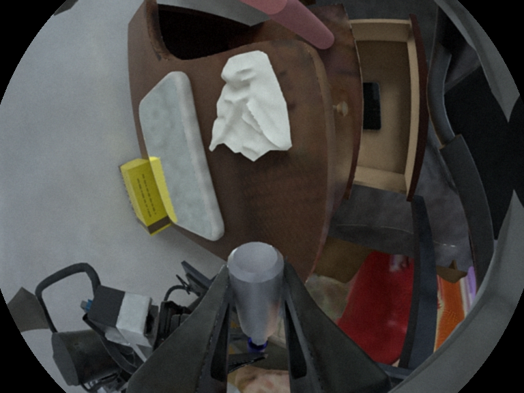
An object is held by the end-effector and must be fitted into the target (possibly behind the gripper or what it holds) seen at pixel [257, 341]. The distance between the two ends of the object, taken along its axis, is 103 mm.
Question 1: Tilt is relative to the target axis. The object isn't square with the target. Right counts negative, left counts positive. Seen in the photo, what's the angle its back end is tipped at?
7°
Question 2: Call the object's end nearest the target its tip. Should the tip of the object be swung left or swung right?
It should be swung left.
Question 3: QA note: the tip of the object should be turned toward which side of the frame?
Left
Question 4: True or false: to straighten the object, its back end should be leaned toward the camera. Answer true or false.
true
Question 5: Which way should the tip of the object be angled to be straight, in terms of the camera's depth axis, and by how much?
Away from the camera, 2°
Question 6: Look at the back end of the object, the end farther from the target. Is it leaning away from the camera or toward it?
Away
